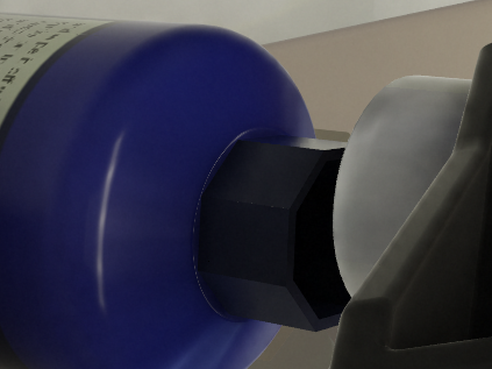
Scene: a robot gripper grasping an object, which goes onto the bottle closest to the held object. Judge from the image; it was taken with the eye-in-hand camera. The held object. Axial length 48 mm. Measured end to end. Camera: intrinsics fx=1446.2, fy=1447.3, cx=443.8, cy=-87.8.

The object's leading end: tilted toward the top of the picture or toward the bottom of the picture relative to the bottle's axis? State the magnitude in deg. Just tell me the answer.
0°
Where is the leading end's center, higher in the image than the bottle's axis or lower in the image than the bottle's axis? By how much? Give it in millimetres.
Higher, 6.0 mm
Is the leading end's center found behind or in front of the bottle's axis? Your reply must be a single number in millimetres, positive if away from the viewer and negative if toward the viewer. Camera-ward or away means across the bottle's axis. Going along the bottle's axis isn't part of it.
-3.5
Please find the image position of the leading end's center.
(401, 195)
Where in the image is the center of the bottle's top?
(341, 236)
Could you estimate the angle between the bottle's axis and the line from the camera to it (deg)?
55°
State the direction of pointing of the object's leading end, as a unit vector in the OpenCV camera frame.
[-0.85, -0.02, 0.52]
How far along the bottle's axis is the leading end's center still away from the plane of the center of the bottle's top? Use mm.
10.1 mm
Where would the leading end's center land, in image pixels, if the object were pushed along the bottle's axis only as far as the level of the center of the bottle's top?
(333, 186)
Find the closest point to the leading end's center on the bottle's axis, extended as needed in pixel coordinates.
(409, 247)
